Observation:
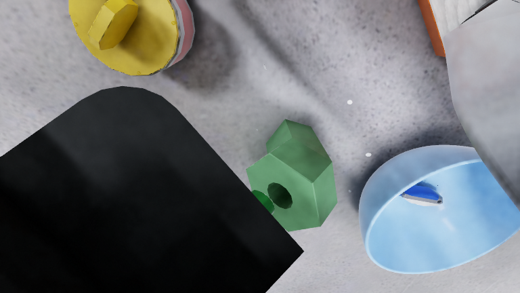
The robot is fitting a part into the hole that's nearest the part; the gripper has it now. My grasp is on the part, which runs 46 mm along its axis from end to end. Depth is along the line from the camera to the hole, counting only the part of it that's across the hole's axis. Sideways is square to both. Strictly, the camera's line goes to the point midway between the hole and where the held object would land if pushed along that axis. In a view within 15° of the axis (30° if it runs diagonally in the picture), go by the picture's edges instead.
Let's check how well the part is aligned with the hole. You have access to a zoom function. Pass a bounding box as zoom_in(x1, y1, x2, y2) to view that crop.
zoom_in(230, 130, 330, 230)
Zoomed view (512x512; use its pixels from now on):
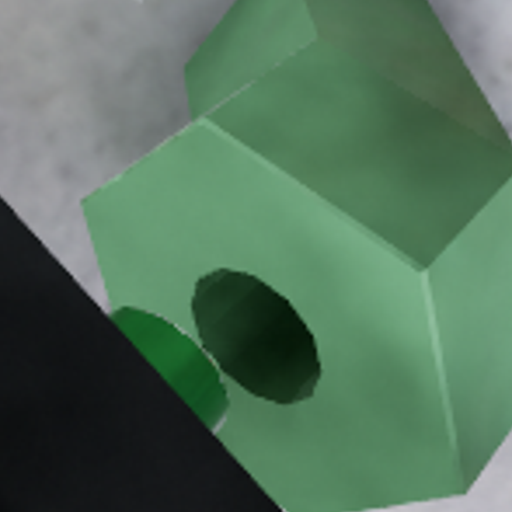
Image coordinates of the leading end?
[170, 360]
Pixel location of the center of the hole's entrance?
[253, 337]
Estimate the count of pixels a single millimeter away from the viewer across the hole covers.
4.8
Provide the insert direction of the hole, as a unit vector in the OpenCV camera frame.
[0.64, -0.41, 0.65]
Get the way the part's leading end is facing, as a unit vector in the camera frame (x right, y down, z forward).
[0.60, -0.53, 0.60]
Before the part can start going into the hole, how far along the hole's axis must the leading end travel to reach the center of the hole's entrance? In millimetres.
18.4 mm
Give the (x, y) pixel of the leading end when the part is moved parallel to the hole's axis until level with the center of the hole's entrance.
[267, 272]
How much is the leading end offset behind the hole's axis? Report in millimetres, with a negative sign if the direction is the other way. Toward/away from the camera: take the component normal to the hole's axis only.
-10.6
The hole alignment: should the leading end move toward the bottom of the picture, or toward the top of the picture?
Down
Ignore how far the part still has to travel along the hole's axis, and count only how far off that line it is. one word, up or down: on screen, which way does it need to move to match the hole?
down
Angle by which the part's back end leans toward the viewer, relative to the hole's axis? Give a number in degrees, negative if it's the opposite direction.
-6
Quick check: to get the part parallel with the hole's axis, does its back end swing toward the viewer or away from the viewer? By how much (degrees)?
6° toward
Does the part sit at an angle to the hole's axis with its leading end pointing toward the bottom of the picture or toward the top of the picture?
Up
